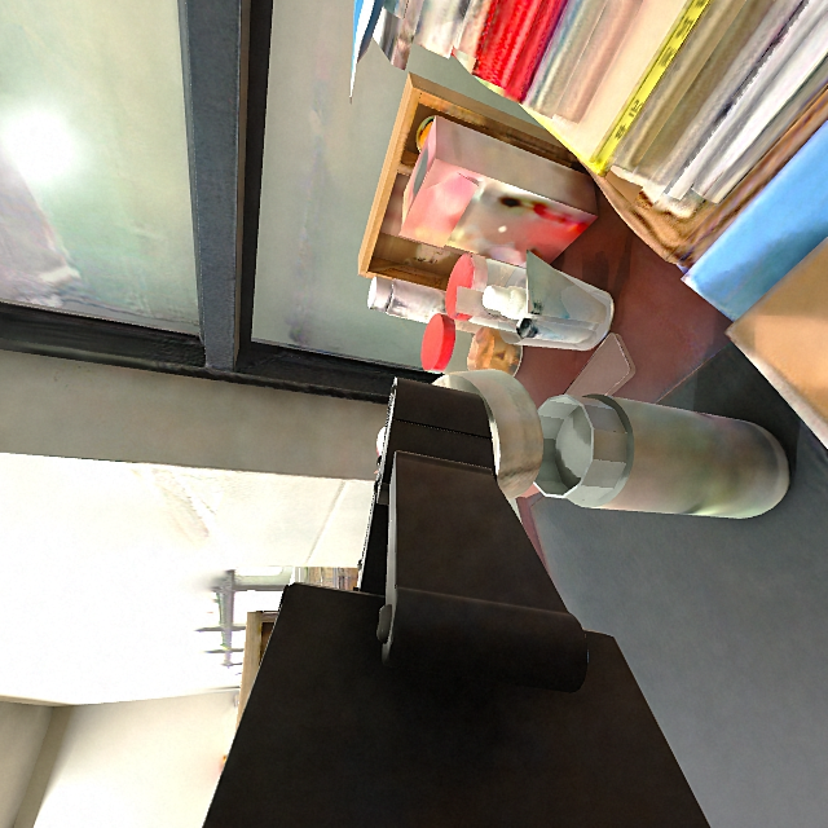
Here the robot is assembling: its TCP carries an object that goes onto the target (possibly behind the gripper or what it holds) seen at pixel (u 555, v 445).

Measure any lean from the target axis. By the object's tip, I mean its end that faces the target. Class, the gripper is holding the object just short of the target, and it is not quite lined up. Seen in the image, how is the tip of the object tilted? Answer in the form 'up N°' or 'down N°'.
up 13°
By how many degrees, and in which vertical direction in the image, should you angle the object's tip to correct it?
13° down
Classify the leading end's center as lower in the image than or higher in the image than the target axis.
Higher
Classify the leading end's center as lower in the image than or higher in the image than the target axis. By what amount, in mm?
1.5 mm higher
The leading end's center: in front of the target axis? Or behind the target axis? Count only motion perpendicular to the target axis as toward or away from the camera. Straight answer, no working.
In front
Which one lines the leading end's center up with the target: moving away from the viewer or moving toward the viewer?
Away
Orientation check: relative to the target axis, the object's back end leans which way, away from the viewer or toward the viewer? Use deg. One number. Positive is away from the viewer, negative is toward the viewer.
-13
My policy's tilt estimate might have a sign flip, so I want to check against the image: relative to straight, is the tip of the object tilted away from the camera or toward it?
The tip is tilted away from the camera.
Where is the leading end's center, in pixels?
(491, 434)
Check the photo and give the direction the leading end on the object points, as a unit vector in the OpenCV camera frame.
[0.85, -0.10, 0.52]
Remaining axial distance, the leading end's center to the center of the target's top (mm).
44.0 mm
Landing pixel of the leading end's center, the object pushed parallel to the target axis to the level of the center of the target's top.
(568, 444)
